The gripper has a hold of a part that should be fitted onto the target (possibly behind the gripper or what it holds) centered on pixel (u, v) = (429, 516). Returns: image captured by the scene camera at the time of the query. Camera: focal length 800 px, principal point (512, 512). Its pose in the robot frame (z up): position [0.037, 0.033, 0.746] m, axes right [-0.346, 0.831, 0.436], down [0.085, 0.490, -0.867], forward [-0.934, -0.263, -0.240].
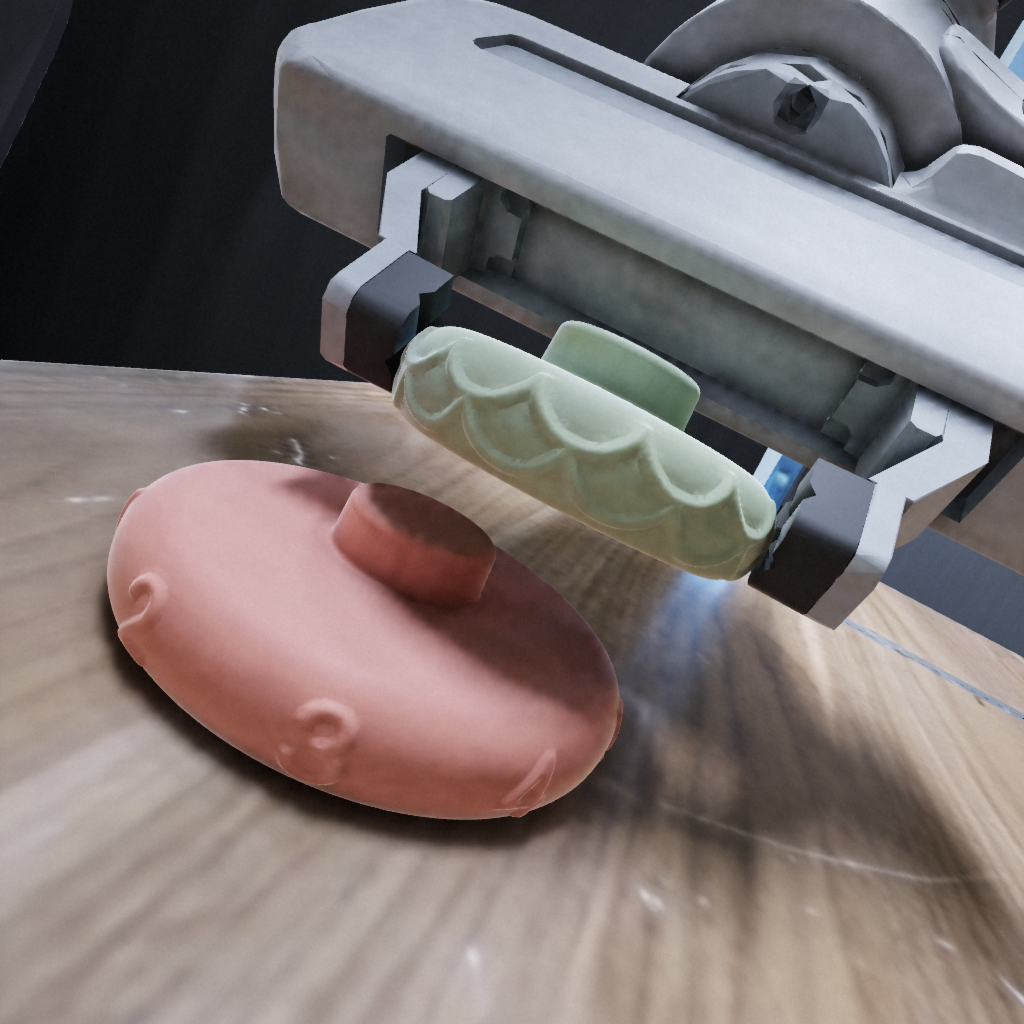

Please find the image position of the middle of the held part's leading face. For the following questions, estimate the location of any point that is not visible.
(558, 498)
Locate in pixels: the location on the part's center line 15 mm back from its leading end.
(599, 418)
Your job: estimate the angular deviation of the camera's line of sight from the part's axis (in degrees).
87°
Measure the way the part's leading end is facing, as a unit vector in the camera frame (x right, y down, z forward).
[-0.46, 0.88, 0.10]
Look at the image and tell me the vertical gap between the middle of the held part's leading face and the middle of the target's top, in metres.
0.0111 m
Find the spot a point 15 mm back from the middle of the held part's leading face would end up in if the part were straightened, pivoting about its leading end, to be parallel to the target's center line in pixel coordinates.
(599, 418)
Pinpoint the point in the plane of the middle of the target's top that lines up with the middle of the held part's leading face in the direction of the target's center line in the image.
(529, 554)
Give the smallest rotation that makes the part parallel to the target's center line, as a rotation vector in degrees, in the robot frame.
[-2, 8, 0]
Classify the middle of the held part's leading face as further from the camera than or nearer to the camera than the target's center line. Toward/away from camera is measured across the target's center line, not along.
Further
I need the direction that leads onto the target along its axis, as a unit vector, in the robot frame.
[0.00, 0.00, -1.00]
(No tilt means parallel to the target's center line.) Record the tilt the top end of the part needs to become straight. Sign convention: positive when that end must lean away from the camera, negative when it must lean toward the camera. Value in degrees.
-8°
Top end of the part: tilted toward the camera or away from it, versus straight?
Away
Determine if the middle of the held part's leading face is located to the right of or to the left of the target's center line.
Right
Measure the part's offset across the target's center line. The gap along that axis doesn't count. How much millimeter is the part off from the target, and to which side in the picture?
17.8 mm to the right
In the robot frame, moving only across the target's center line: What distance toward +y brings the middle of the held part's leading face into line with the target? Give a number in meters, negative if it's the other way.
-0.0152
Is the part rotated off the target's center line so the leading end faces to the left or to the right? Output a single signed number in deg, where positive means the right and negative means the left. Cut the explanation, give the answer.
-1
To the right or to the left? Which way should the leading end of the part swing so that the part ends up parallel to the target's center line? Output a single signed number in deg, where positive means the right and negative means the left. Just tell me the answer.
1
